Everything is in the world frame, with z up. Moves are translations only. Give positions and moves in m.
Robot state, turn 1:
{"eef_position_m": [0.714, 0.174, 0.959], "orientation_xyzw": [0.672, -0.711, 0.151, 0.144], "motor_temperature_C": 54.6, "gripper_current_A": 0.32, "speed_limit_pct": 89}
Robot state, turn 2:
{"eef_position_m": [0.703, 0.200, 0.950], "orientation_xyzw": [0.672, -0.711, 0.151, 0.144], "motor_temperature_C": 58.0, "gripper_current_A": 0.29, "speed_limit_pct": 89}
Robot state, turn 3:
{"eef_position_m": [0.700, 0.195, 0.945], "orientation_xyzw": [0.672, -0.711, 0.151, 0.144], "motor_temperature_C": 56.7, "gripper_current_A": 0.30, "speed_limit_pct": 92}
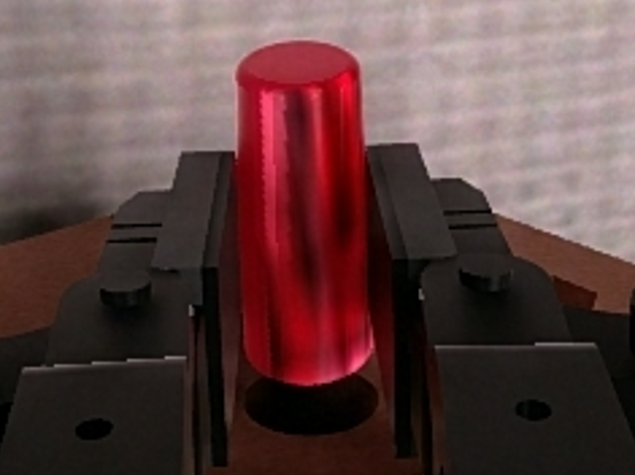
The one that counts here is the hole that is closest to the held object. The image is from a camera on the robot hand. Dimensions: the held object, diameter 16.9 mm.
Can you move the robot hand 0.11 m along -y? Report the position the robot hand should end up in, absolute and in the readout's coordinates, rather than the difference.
[0.700, 0.085, 0.945]
